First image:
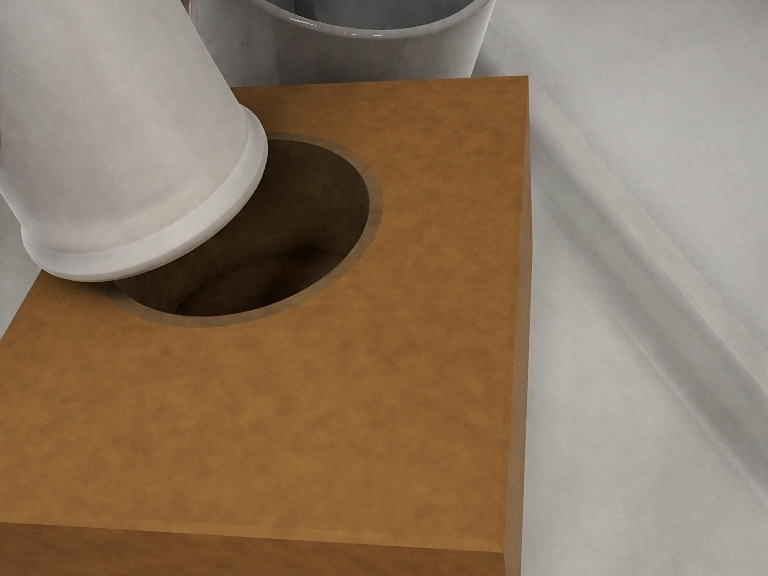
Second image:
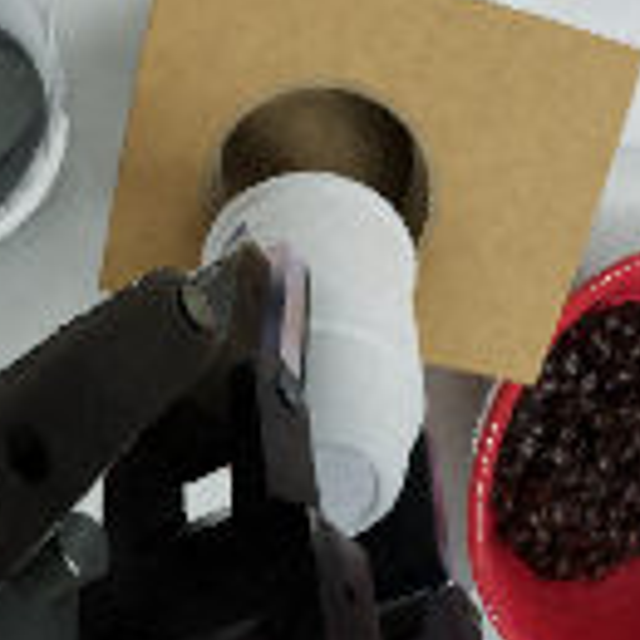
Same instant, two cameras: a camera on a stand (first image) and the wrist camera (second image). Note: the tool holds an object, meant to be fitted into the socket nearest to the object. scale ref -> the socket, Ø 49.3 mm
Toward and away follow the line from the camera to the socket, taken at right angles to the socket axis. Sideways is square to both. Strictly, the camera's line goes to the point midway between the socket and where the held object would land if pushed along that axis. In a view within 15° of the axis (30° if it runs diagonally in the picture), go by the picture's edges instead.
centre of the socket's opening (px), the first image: (237, 218)
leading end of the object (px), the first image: (148, 188)
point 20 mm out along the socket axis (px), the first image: (207, 128)
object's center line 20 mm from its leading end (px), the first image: (92, 98)
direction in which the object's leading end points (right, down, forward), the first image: [0.28, 0.67, 0.69]
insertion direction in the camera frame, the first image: [0.13, 0.71, 0.70]
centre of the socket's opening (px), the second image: (320, 196)
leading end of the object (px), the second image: (308, 268)
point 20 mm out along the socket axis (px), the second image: (323, 222)
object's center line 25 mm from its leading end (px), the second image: (311, 329)
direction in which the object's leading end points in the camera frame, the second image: [0.01, -0.51, 0.86]
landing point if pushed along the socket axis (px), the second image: (308, 256)
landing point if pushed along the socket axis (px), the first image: (161, 222)
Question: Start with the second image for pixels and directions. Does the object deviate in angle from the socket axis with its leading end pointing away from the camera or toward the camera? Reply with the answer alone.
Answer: toward
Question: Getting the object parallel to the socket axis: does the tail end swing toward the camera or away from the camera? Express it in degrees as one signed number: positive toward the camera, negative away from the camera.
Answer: 9
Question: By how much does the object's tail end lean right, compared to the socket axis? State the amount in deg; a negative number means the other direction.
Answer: 0
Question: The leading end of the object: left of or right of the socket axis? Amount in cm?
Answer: left, 0.4 cm
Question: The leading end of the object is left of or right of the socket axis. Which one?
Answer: left
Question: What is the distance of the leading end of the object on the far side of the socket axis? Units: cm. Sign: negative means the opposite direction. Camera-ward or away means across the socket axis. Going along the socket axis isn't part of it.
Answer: 1.4
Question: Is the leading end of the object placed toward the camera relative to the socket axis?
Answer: no
